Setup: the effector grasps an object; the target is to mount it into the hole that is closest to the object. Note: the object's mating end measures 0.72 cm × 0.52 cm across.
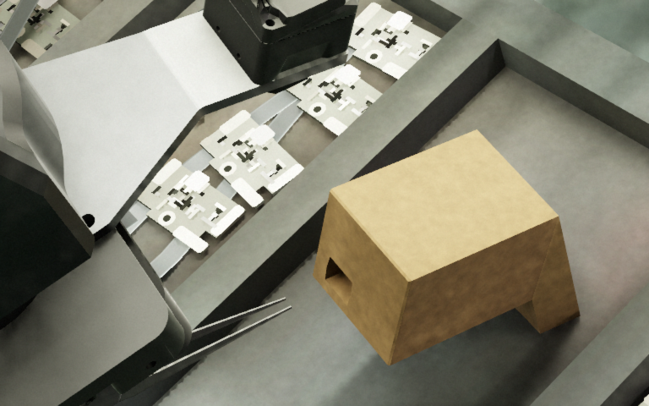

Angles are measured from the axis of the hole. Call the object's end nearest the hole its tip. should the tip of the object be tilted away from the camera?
yes
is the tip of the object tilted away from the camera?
no
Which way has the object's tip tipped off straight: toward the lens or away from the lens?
Toward the lens, by 5°.
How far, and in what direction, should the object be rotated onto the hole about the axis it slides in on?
9 degrees counterclockwise
